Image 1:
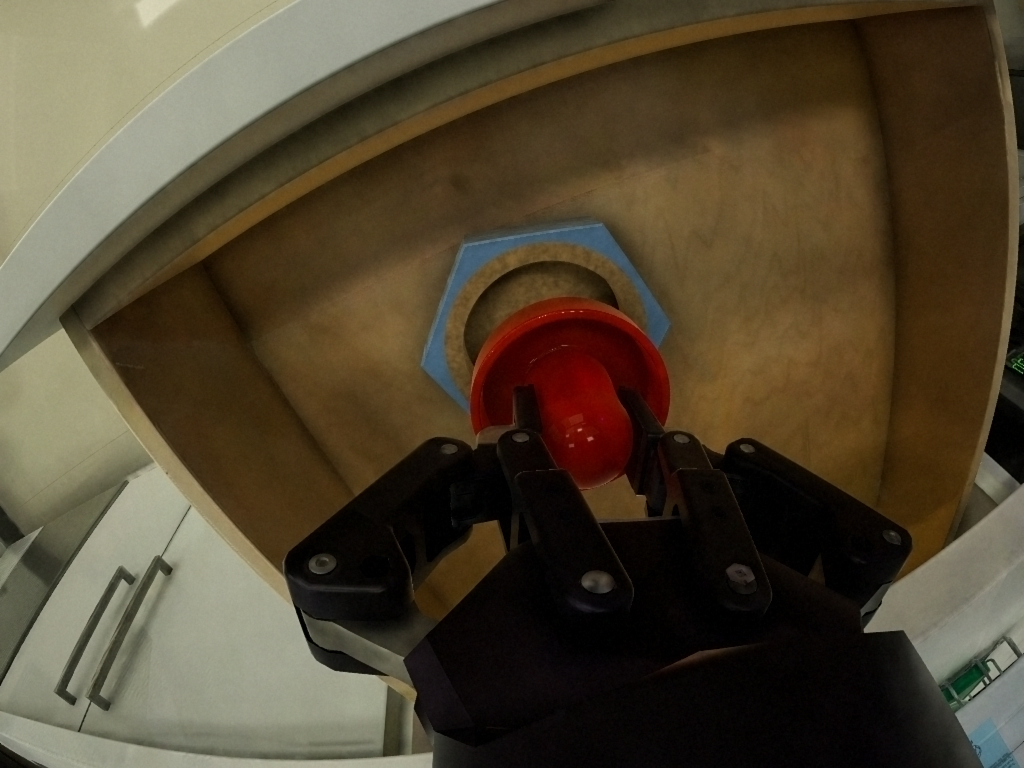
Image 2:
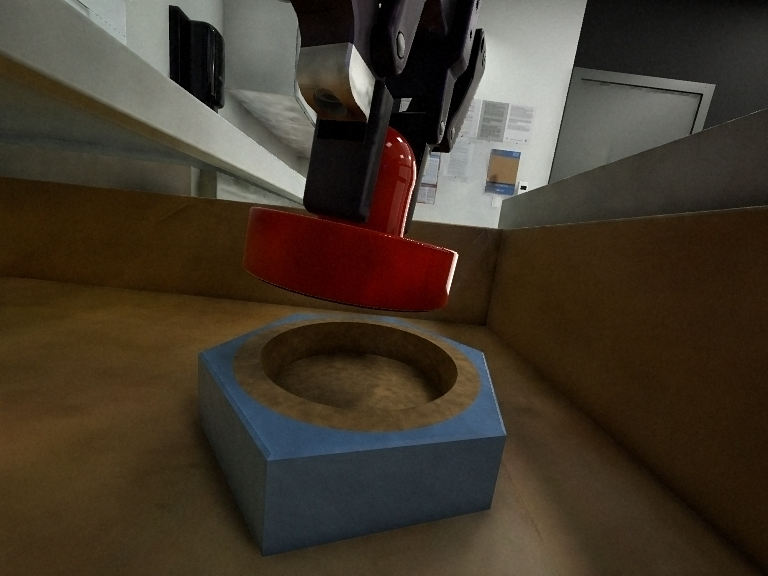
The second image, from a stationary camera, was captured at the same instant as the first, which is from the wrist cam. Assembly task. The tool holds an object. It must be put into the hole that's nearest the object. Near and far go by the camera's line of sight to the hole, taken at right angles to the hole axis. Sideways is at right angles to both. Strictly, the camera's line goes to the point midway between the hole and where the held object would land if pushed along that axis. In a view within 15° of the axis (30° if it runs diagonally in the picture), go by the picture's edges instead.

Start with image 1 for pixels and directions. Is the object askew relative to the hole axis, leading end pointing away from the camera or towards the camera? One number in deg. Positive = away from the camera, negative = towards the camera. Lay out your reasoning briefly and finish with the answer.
If it were straight, the object would be seen about 30° from end-on
It's seen about 25° from end-on
Its tail end leans 30 - 25 = 5° towards the camera, so its leading end points away from the camera
So: 5
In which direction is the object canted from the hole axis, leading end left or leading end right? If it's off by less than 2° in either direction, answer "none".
none
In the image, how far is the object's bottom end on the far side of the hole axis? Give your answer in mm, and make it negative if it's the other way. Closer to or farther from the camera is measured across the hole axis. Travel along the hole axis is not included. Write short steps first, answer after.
Image 1: leading end at [565, 387], hole at [549, 344]
Image 2: leading end at [349, 282], hole at [362, 351]
Let g be the gap along the axis, d the offset away from image 1's camera, and s the offset to the right in image 1
s ≈ 0.2 mm
In image 1 it looks 18.4 mm out along the axis: 0.42 g + 0.91 d = 18.4
In image 2 it looks 25.3 mm out along the axis: 0.92 g + 0.03 d - 0.4 s = 25.3
Solving: g = 27.3 mm, d = 7.6 mm
So: 7.6
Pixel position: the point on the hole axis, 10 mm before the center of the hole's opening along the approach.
[552, 353]
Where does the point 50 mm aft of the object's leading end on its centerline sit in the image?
[587, 453]
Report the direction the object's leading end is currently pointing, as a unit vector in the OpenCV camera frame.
[-0.03, -0.39, 0.92]
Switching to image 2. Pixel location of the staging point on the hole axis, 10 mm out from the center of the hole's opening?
[364, 328]
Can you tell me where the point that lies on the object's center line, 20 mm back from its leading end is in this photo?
[360, 231]
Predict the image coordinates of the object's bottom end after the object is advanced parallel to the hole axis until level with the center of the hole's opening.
[343, 349]
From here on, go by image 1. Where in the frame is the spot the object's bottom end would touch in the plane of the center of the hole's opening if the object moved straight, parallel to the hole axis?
[554, 359]
